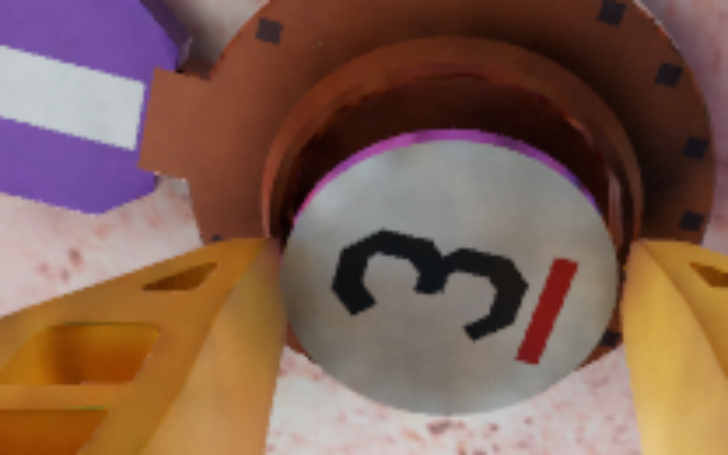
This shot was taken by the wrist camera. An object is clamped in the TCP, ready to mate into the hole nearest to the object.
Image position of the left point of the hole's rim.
[283, 226]
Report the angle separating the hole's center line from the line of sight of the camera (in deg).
34
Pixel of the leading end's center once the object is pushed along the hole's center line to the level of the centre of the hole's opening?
[451, 248]
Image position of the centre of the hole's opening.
[452, 229]
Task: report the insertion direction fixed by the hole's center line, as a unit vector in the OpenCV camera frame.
[-0.01, -0.37, 0.93]
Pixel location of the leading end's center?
[450, 272]
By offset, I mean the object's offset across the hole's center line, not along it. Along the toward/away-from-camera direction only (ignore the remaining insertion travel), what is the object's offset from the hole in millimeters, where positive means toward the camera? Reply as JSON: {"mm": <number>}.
{"mm": -2.8}
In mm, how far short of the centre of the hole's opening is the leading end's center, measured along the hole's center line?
4.9 mm
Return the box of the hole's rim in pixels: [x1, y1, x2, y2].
[284, 78, 617, 360]
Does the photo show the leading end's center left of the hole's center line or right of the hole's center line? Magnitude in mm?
0.1 mm left
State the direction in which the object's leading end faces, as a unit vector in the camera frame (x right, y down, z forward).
[-0.02, -0.37, 0.93]
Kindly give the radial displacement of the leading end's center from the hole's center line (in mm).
2.8
